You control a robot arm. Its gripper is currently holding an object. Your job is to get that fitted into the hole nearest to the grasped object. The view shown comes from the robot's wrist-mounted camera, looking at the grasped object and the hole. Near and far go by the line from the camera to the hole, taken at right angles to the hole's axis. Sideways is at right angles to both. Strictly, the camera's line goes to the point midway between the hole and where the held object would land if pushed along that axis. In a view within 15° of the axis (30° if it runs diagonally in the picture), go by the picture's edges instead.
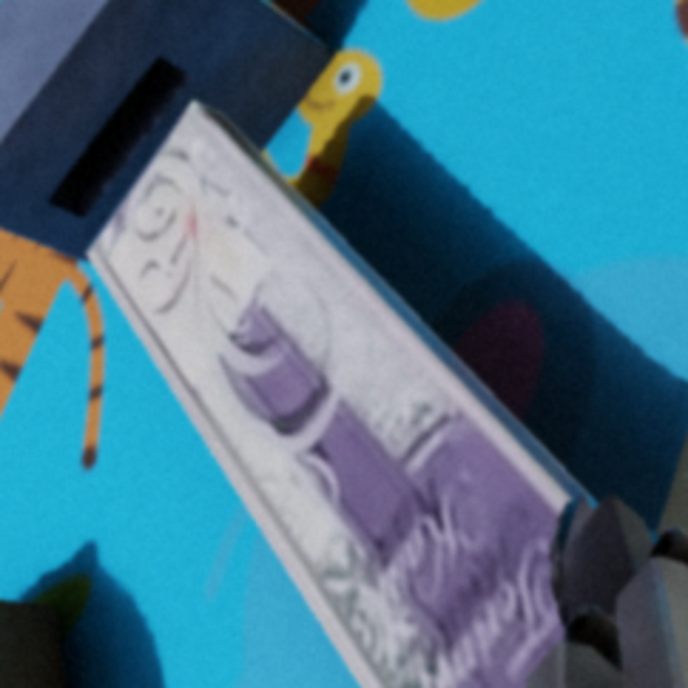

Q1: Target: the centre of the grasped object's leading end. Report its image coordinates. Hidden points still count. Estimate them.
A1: x=153, y=181

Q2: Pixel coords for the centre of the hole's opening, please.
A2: x=120, y=138

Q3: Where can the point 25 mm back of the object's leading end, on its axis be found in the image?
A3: x=201, y=242

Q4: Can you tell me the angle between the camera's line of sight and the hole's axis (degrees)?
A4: 39

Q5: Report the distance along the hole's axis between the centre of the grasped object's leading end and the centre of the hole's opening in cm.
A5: 2.26 cm

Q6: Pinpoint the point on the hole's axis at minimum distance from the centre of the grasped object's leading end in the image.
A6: x=151, y=183

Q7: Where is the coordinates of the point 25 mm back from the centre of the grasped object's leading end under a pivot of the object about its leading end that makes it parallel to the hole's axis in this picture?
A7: x=193, y=239

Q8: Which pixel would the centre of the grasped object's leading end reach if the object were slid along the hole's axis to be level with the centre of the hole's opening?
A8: x=122, y=136

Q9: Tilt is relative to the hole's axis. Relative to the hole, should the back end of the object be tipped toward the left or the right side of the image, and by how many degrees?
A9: Toward the left side, 2 degrees

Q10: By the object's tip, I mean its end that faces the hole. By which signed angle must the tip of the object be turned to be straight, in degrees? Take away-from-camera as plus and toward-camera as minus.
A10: +6°

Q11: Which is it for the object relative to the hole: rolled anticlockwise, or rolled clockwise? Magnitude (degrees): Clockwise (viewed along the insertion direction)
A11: 3° anticlockwise

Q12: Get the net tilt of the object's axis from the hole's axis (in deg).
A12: 7

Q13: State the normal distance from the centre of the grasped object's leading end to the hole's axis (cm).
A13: 0.06
